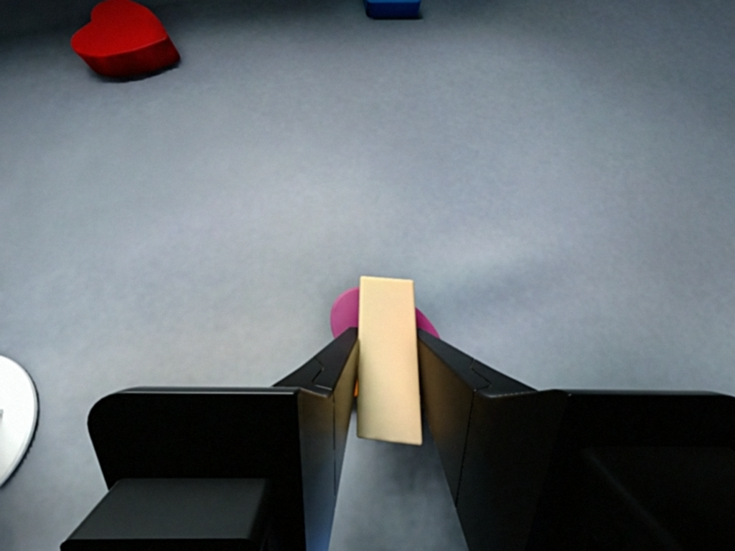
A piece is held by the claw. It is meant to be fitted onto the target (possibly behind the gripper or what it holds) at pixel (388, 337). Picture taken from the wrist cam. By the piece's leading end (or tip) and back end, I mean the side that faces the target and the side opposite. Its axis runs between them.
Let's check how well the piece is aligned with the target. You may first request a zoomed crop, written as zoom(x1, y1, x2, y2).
zoom(270, 230, 530, 490)
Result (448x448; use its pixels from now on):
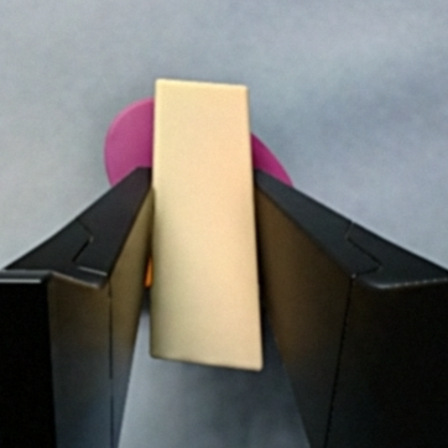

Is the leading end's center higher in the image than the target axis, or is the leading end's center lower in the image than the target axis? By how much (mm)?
6.7 mm lower

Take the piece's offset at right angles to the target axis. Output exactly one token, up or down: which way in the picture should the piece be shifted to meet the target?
up
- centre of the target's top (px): x=203, y=184
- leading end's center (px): x=195, y=210
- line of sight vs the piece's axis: 6°
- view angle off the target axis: 8°
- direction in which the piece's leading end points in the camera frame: [-0.04, 0.27, 0.96]

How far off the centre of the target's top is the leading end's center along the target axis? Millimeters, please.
Unclear from nearly end-on: probably 0 to 9 mm. A look from the side would help.
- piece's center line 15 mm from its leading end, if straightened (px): x=202, y=213
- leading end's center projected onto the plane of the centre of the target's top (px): x=194, y=210
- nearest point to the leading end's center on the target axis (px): x=204, y=184
